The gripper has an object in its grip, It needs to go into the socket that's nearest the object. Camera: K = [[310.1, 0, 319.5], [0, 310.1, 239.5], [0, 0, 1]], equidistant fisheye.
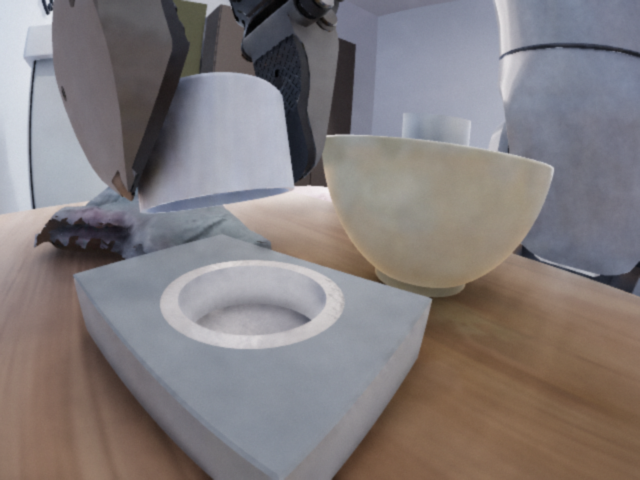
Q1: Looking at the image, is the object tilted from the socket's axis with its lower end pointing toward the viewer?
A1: Yes

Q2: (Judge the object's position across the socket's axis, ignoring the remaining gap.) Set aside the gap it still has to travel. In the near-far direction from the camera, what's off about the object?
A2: It's too near the camera.

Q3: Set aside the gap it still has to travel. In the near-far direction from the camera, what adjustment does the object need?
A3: Move it farther from the camera.

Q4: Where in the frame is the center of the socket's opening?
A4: [252, 293]

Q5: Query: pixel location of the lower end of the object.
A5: [217, 200]

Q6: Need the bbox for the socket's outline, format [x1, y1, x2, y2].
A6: [178, 265, 326, 335]

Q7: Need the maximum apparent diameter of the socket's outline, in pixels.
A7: 149 px

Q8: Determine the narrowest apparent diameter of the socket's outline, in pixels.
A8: 70 px

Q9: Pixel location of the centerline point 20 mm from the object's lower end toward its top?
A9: [208, 119]

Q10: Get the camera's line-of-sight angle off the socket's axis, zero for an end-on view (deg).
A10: 63 deg

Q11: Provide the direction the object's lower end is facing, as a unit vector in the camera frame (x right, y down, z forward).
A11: [0.14, 0.99, 0.10]

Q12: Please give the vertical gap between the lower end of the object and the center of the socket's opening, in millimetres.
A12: 26.0 mm

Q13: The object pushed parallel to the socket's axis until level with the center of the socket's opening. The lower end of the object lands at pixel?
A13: [221, 300]
